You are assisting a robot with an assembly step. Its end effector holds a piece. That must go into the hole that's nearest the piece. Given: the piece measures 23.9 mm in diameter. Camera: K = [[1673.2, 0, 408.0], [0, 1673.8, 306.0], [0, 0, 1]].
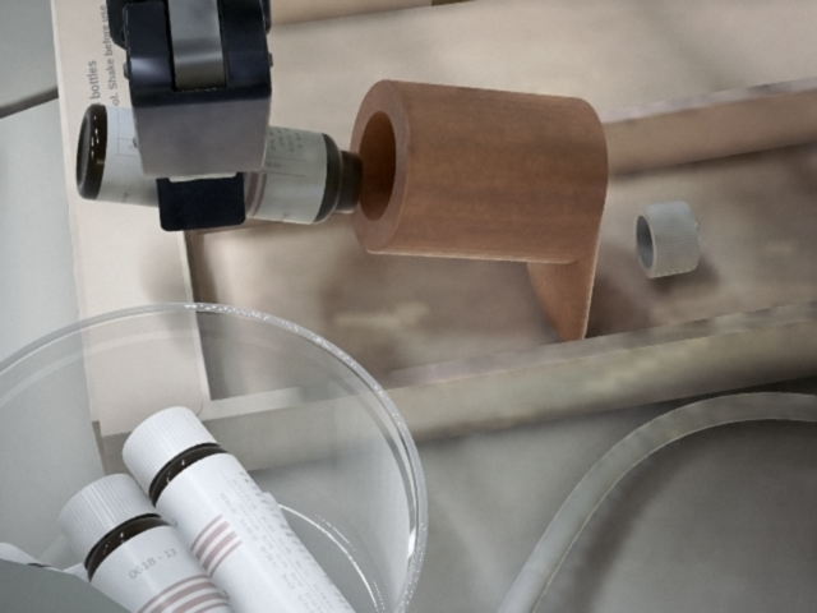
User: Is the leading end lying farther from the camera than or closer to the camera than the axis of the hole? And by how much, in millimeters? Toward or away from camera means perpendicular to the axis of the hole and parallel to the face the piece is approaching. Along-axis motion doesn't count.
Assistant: 5 mm closer

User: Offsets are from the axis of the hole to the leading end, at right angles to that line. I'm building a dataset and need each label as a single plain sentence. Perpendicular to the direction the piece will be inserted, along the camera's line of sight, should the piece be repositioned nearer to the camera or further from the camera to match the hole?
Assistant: It should be repositioned further from the camera.

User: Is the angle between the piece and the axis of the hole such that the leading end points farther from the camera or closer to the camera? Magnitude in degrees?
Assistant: 2° closer

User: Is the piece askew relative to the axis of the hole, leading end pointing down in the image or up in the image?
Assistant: Down

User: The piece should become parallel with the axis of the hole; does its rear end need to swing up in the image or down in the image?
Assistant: Down

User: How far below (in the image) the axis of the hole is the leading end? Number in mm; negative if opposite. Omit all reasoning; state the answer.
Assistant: 5

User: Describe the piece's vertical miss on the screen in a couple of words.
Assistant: Too far down

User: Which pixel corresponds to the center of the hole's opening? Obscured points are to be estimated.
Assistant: (376, 166)

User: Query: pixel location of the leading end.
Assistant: (352, 182)

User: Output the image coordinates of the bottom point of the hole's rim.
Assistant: (372, 221)

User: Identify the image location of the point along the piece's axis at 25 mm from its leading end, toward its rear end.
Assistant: (259, 171)

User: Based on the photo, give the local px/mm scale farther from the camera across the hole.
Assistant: 1.3

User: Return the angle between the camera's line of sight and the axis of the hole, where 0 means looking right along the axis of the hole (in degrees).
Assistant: 70

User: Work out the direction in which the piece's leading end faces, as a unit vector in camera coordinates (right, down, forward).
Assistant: [0.94, 0.09, 0.34]

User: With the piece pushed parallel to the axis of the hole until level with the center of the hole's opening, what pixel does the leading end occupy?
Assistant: (380, 184)
